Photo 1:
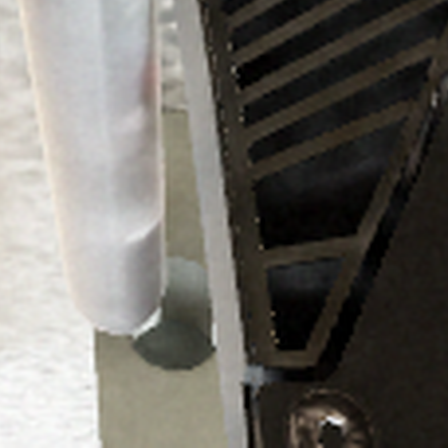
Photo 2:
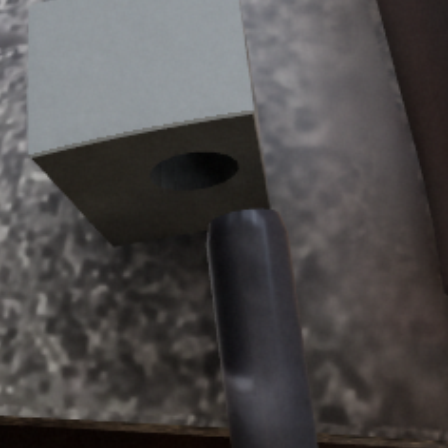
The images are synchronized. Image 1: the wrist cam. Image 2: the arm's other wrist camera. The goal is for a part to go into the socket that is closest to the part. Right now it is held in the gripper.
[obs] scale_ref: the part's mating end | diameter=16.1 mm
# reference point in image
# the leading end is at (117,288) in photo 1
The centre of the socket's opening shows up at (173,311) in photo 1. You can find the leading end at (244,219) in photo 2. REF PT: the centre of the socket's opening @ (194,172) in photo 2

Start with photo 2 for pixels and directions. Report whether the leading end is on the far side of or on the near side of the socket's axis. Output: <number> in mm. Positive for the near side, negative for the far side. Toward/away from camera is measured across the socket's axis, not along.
0.7
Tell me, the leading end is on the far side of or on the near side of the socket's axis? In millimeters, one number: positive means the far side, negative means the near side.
-0.7
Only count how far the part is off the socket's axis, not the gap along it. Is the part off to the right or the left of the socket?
It's off to the right.
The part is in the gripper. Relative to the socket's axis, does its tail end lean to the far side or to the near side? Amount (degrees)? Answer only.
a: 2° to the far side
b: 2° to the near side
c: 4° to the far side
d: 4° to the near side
c
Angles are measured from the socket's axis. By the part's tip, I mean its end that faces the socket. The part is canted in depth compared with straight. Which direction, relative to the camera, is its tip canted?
Toward the camera
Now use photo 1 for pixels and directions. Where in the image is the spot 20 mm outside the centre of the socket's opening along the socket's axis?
(171,265)
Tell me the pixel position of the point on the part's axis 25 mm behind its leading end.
(110,211)
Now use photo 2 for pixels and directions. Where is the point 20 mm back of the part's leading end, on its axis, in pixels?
(257,319)
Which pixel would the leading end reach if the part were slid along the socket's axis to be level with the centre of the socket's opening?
(237,164)
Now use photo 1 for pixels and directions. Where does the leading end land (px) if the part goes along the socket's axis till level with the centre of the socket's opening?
(120,315)
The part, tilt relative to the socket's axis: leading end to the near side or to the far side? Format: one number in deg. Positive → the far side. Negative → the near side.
-4
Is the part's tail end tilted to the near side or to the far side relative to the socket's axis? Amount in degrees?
far side, 4°
